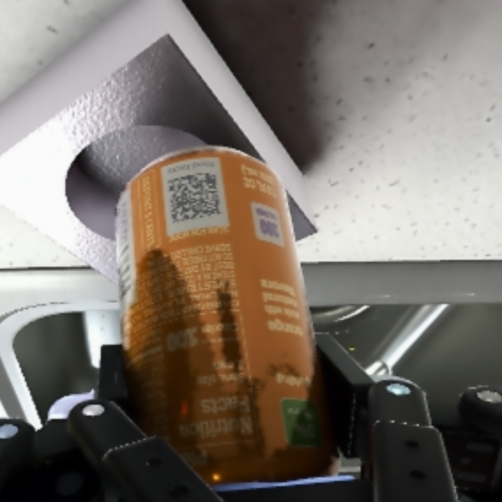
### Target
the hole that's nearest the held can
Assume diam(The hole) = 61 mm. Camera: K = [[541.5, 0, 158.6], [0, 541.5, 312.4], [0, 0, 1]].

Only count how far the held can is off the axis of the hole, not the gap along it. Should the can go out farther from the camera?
Yes

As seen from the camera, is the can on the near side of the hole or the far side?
near

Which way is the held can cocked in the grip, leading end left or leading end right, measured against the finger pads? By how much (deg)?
0°

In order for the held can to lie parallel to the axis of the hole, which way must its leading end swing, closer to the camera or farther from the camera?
farther

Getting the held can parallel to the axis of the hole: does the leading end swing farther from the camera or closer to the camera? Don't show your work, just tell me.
farther

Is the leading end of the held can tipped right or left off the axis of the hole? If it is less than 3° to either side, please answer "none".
none

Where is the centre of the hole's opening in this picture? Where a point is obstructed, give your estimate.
[146, 192]

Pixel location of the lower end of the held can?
[197, 190]

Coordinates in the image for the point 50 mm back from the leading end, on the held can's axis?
[214, 324]

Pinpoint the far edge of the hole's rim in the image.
[153, 244]

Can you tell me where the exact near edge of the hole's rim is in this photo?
[137, 126]

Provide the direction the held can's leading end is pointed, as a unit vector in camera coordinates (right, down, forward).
[-0.07, -0.91, 0.40]

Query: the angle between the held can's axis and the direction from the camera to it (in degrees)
54°

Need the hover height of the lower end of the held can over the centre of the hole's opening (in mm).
13 mm

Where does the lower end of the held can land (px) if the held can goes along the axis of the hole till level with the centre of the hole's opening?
[194, 163]

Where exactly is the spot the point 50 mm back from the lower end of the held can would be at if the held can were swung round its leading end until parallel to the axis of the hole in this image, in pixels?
[212, 312]

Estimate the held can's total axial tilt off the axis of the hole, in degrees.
9°
